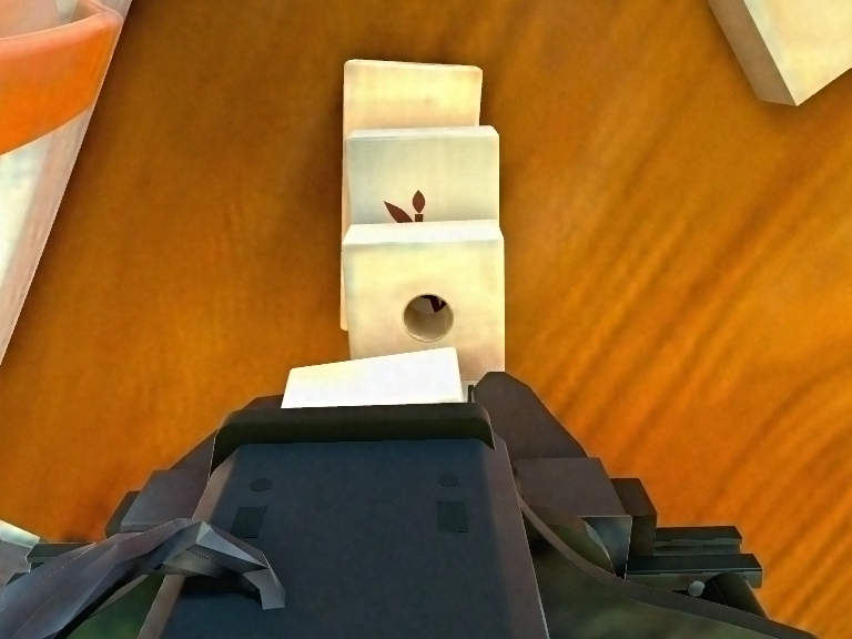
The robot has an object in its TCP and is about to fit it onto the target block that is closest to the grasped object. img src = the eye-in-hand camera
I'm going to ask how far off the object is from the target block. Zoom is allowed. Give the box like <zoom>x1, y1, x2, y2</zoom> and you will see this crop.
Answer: <zoom>190, 179, 650, 639</zoom>
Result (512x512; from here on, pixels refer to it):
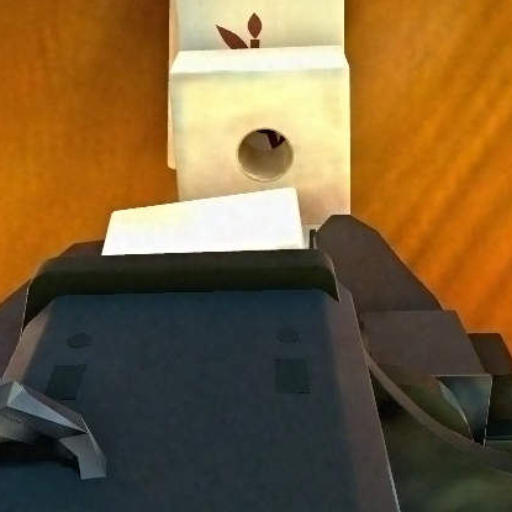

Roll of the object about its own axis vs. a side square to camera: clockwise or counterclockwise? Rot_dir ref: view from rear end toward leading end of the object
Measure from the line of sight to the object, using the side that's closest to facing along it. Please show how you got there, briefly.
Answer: Across its leading end, its midline runs from (130, 280) to (306, 257)
Square to the camera, that would run from (128, 265) to (306, 272)
So it's rolled about 12° counterclockwise
Final answer: counterclockwise

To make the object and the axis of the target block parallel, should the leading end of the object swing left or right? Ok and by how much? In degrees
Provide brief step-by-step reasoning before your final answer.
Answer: Leading end at (218, 268)
10 mm back along its center line: (216, 307)
If it were straight, that would be at (214, 298)
The difference has a component of 2.5 px right
At about 6.21 px/mm, that's 2.5 / 6.21 = 0.4 mm
Its rear end leans asin(0.4 / 10) = 2° that way, so its leading end points left
Final answer: right, 2°

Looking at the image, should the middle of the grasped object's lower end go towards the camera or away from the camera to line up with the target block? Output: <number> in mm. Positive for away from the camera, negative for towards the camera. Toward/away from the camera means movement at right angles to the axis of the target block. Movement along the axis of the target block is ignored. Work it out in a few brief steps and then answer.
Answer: Leading end at (218, 268), target block at (262, 150)
Gap along the axis ≈ 6.9 mm
Pushed straight on, it lands at (220, 251)
Its miss has a component of 103.5 px away from the camera
Scale that way ≈ 5.24 px/mm
Offset = 103.5 / 5.24 = 19.8 mm
Final answer: -19.8

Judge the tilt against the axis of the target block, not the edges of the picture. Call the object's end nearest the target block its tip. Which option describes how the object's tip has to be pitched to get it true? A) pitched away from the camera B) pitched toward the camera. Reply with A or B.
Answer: A

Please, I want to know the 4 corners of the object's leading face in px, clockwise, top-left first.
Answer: (110, 210), (295, 185), (316, 322), (148, 343)

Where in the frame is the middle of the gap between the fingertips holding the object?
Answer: (217, 273)

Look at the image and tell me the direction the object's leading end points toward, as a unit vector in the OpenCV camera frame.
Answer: [-0.02, -0.50, 0.86]

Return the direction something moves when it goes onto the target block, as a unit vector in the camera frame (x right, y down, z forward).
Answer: [0.01, -0.34, 0.94]

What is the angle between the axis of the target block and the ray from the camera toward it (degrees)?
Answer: 20°

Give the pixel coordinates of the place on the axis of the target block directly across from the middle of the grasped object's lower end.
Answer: (261, 164)

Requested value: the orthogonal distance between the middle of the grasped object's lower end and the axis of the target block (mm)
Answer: 20.6 mm
